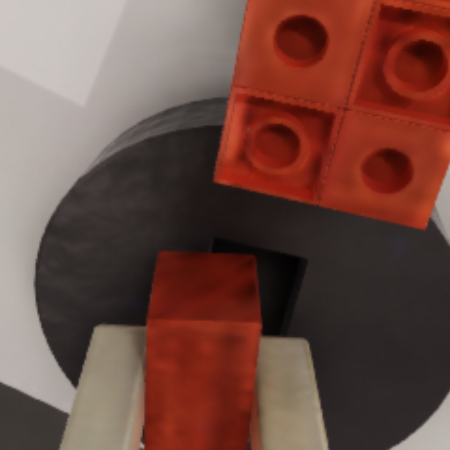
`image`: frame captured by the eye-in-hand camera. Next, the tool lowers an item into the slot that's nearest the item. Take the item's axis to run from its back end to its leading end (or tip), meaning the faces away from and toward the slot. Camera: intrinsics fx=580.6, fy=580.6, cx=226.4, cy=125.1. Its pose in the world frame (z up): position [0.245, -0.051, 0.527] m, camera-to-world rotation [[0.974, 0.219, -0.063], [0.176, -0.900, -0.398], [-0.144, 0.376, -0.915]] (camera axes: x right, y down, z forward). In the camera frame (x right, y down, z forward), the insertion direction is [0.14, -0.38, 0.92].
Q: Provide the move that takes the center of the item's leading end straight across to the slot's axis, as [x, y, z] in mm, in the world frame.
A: [11.4, 1.0, 0.0]
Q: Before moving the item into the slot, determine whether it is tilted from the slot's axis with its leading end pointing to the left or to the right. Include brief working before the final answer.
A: Leading end at (201, 333)
20 mm back along its center line: (199, 384)
If it were straight, that would be at (188, 383)
The difference has a component of 11.0 px to the right
At about 3.62 px/mm, that's 11.0 / 3.62 = 3.0 mm
Its back end leans asin(3.0 / 20) = 9° that way, so its leading end points to the left
=> left
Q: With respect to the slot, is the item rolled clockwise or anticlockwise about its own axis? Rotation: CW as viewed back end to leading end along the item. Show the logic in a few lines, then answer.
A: Across its leading end, its midline runs from (155, 330) to (247, 335)
Matched to the slot, that would run from (156, 327) to (246, 339)
So it's rolled about 6° anticlockwise
=> anticlockwise
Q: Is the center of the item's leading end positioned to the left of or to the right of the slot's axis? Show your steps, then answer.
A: Leading end at (201, 333), slot at (240, 326)
Gap along the axis ≈ 5.6 mm
Pushed straight in, it lands at (204, 320)
Its miss has a component of 36.1 px to the left
Scale that way ≈ 3.17 px/mm
Offset = 36.1 / 3.17 = 11.4 mm
=> left
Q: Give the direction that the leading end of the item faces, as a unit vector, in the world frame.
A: [-0.15, -0.02, -0.99]
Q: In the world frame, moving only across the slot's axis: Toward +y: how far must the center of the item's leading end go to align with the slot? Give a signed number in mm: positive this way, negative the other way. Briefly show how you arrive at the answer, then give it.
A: Move to the right ≈ 11.4 mm, along [1.00, 0.01, 0.00]
Move further from the camera ≈ -1.0 mm, along [0.01, -1.00, 0.00]
y: 11.4 × 0.01 + -1.0 × -1.0 = 1.1 mm
=> 1.1
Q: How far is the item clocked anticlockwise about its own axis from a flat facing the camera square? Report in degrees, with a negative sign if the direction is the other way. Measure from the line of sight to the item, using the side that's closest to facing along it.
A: -1
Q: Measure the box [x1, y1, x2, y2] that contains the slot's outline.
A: [181, 236, 308, 407]
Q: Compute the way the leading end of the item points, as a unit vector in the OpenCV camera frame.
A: [-0.01, -0.38, 0.92]
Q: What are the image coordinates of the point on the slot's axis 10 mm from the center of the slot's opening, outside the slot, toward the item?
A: (236, 349)
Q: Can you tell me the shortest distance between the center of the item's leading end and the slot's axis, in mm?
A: 11.4
